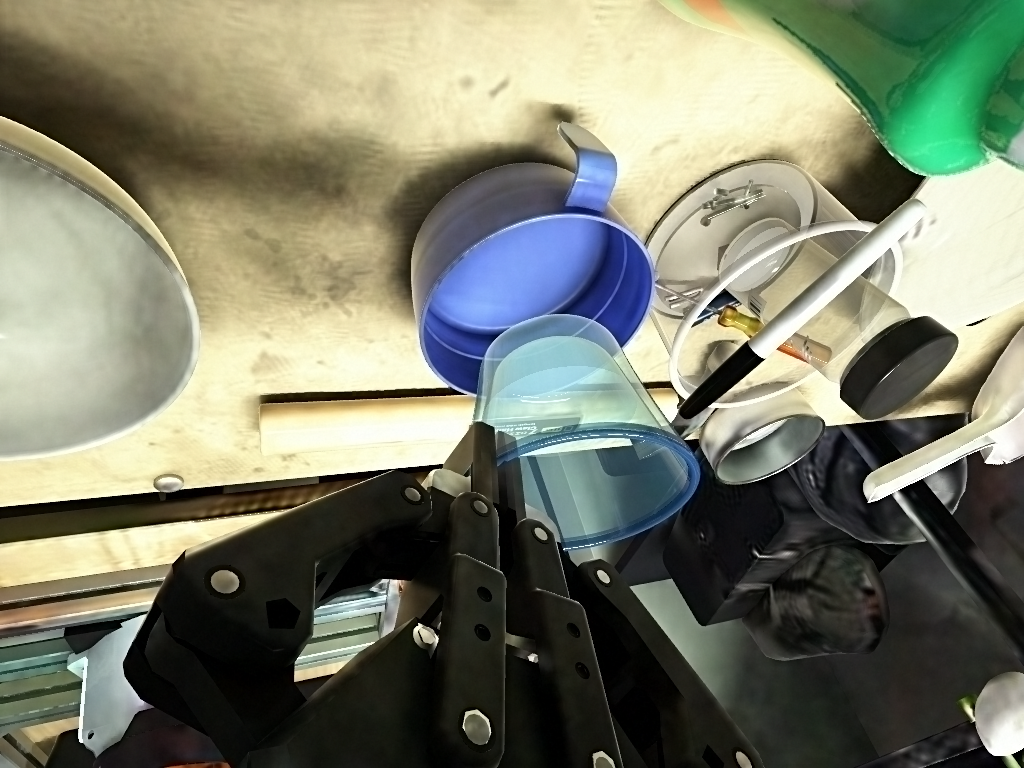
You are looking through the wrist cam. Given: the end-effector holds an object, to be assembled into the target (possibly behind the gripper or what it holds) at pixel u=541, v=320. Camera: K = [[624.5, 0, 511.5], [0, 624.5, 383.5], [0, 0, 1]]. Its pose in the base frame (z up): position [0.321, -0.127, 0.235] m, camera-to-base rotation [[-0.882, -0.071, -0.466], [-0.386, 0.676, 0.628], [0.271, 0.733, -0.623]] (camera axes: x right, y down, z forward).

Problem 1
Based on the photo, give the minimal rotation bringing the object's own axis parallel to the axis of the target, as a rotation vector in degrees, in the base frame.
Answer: [6, -7, 0]

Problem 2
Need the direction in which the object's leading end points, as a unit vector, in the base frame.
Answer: [-0.13, -0.10, -0.99]

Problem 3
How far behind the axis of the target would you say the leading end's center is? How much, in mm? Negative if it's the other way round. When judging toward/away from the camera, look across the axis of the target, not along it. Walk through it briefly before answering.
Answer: Leading end at [548, 358], target at [541, 320]
Gap along the axis ≈ 33.9 mm
Pushed straight in, it lands at [523, 301]
Its miss has a component of 24.5 px toward the viewer
Scale that way ≈ 1.63 px/mm
Offset = 24.5 / 1.63 = 15.0 mm
Answer: -15.0

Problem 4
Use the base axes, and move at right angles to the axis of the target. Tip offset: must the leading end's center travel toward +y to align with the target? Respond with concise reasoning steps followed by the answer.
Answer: Move to the right ≈ 3.4 mm, along [-0.74, -0.67, 0.00]
Move away from the viewer ≈ 15.0 mm, along [-0.67, 0.74, 0.00]
y: 3.4 × -0.67 + 15.0 × 0.74 = 8.8 mm
Answer: Yes

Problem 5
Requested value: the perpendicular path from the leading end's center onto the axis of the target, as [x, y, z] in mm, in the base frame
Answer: [-12.6, 8.8, 0.0]

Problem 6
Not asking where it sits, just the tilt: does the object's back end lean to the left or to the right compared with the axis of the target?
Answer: Left

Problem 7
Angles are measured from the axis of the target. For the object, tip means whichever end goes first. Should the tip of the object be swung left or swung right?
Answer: It should be swung left.

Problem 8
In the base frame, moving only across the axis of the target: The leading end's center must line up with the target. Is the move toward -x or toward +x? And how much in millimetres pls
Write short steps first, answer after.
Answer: Move to the right ≈ 3.4 mm, along [-0.74, -0.67, 0.00]
Move away from the viewer ≈ 15.0 mm, along [-0.67, 0.74, 0.00]
x: 3.4 × -0.74 + 15.0 × -0.67 = -12.6 mm
Answer: -x, 12.6 mm

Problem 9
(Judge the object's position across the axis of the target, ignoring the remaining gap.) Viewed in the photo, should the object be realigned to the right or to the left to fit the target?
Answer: Right

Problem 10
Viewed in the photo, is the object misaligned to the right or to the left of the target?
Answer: Left

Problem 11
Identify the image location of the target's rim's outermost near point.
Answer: [503, 232]

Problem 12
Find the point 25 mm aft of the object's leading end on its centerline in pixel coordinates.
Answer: [559, 411]

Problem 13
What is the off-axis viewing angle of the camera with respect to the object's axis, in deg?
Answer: 51°

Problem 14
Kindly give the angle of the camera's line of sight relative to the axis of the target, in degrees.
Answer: 47°

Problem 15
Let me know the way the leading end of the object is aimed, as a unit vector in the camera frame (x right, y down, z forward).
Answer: [-0.12, -0.79, 0.61]

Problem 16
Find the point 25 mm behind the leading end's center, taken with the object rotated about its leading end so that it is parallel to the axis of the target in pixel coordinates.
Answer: [570, 407]
